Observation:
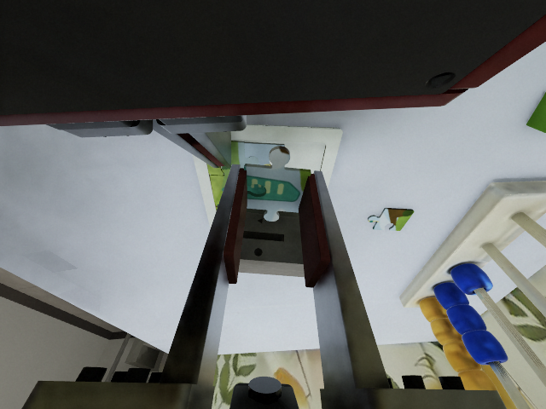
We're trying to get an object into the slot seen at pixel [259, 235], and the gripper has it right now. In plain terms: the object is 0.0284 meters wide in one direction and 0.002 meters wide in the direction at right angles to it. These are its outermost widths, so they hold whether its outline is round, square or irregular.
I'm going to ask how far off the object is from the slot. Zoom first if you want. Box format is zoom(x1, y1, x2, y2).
zoom(200, 130, 360, 290)
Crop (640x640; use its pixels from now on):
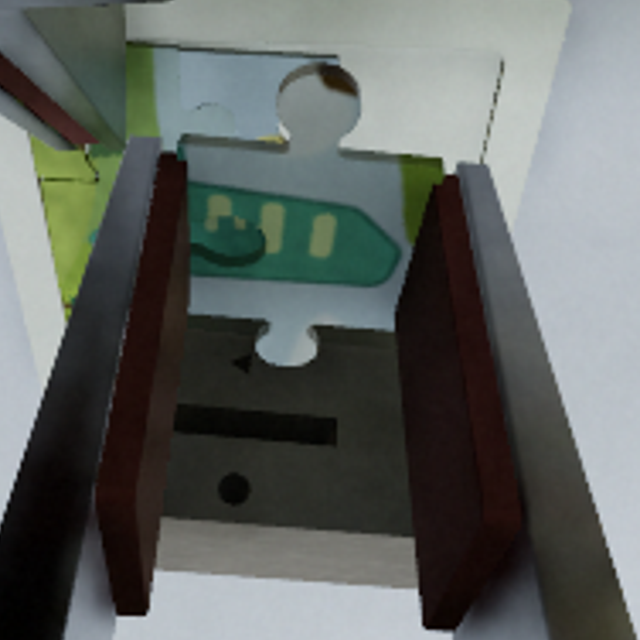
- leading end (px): (284, 360)
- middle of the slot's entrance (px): (239, 423)
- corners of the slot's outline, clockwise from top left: (142, 399), (337, 418), (336, 447), (137, 429)
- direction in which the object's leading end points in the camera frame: [-0.09, 0.63, 0.77]
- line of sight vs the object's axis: 35°
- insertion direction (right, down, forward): [-0.13, 0.54, 0.83]
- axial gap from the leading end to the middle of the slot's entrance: 0.0183 m
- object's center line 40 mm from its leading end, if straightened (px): (332, 170)
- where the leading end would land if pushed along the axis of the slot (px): (270, 415)
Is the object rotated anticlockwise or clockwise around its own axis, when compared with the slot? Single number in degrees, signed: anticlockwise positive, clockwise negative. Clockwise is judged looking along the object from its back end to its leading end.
-1
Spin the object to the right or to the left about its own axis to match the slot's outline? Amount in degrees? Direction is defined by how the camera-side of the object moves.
right, 1°
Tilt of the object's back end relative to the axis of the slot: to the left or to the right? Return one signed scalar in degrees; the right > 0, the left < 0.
-4
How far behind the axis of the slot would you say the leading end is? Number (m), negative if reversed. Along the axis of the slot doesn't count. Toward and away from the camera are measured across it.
0.0025
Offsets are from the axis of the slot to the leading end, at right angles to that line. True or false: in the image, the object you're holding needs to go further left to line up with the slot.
True
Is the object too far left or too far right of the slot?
right
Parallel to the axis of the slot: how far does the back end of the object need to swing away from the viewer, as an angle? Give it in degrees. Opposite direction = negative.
-5
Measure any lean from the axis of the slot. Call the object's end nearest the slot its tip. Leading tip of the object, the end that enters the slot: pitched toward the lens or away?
Toward the lens
